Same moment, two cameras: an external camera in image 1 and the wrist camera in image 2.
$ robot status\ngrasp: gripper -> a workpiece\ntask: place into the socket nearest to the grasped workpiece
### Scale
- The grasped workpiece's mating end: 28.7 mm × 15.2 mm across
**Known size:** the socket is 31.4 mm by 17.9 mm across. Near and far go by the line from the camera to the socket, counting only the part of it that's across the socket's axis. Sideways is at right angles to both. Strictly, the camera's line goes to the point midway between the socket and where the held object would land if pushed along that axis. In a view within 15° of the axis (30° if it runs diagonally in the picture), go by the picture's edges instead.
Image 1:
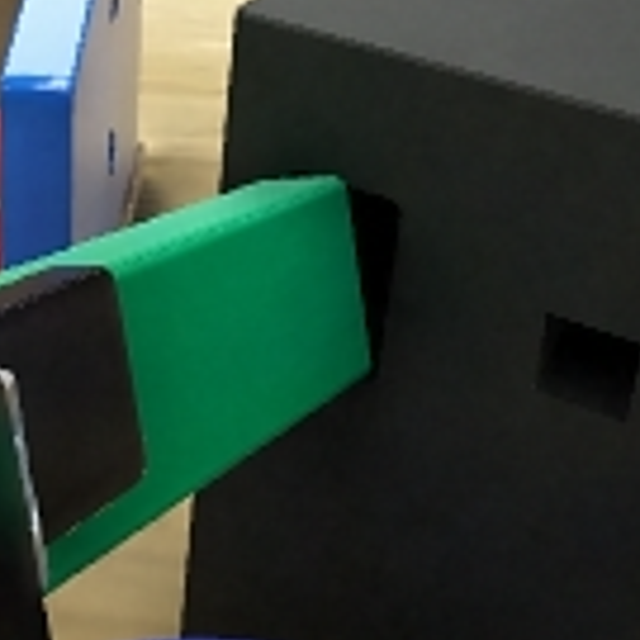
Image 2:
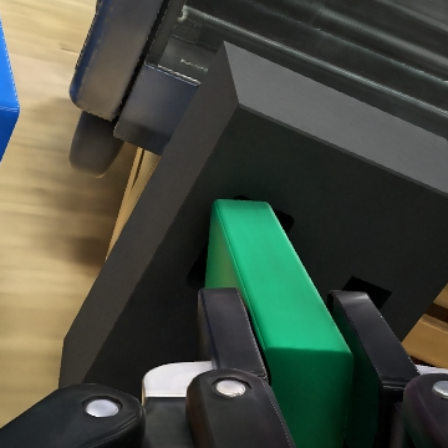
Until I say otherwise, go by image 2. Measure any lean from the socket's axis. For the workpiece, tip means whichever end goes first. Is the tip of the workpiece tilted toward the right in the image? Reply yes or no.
no
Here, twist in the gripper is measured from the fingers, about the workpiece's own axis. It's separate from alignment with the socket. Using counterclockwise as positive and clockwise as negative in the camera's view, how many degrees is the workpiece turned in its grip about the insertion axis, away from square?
-2°
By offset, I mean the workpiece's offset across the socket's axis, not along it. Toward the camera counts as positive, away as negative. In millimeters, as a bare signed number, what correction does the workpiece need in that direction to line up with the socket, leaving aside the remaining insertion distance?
-2.3
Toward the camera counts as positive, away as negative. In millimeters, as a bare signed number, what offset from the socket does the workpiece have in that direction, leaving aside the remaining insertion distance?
2.3
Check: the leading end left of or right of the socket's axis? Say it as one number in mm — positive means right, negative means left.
-0.4
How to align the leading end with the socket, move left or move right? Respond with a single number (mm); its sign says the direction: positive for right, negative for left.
0.4
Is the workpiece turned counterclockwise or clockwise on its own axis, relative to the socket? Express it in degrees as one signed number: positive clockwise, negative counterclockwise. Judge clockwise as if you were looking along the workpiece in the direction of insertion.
-21
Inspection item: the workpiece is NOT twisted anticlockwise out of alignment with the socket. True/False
False
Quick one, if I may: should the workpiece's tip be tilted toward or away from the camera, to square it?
Toward
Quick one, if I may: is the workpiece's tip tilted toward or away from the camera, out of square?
Away
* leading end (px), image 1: (312, 275)
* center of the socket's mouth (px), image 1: (332, 277)
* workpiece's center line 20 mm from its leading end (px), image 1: (245, 309)
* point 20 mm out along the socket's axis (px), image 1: (274, 345)
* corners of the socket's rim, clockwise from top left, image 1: (287, 166), (402, 203), (376, 387), (268, 345)
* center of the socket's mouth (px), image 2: (238, 252)
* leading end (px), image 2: (236, 252)
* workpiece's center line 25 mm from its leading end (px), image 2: (248, 286)
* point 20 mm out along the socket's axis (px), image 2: (246, 295)
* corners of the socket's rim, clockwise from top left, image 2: (236, 193), (297, 218), (240, 307), (181, 284)
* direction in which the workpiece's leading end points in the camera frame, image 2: [0.05, -0.27, 0.96]
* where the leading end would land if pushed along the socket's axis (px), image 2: (235, 245)
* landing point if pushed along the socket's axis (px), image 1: (322, 264)
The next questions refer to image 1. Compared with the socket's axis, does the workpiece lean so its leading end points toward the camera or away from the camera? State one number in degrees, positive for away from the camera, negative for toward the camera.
9
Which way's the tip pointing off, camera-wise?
Away from the camera.
